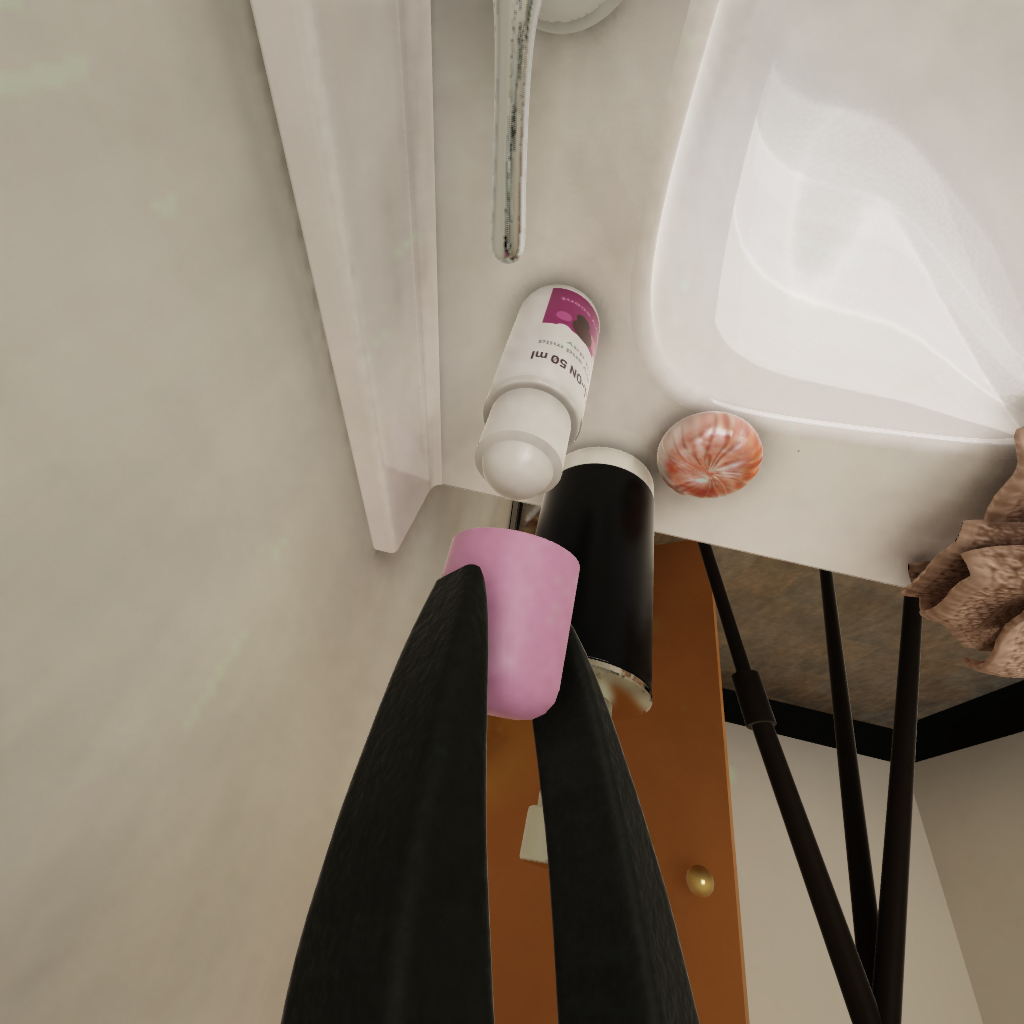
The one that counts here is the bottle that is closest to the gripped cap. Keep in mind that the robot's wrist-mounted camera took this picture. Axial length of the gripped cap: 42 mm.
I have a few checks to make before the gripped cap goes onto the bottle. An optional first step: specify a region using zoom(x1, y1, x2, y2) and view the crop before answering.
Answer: zoom(340, 420, 620, 700)
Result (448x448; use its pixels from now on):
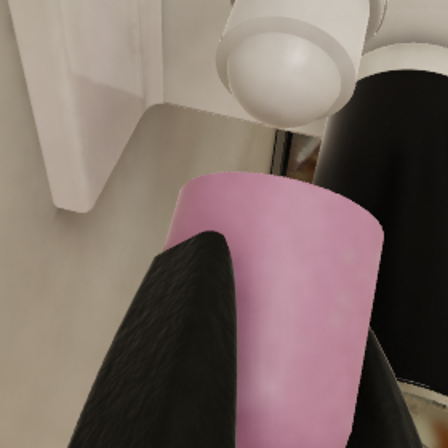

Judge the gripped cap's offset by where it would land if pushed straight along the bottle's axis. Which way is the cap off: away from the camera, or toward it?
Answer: toward

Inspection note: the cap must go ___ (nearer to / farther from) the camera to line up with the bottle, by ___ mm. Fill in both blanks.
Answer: Farther from, 2.8 mm

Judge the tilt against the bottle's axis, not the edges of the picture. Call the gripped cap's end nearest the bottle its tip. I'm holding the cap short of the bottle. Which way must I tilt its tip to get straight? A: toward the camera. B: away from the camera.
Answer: B

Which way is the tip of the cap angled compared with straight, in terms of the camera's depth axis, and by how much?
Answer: Toward the camera, 13.7°

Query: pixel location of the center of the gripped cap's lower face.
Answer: (280, 218)

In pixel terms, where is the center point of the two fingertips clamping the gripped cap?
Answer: (260, 308)

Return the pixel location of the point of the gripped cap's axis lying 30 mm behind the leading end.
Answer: (241, 390)

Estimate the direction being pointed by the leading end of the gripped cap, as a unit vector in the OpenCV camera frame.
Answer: [0.21, -0.88, 0.43]

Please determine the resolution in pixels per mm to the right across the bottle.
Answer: 4.9

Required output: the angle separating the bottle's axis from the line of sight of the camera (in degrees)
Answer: 47.9°

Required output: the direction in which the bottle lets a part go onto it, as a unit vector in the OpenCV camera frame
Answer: [0.20, -0.74, 0.64]

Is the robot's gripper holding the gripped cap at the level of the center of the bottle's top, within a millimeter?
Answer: no

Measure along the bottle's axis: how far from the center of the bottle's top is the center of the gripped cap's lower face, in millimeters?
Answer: 26.7 mm

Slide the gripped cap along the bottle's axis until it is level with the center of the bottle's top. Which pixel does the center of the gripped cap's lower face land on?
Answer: (307, 110)

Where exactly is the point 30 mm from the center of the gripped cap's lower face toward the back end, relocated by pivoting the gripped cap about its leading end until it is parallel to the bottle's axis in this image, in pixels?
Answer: (241, 377)

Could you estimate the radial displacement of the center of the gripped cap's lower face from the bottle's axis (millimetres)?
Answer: 7.0 mm
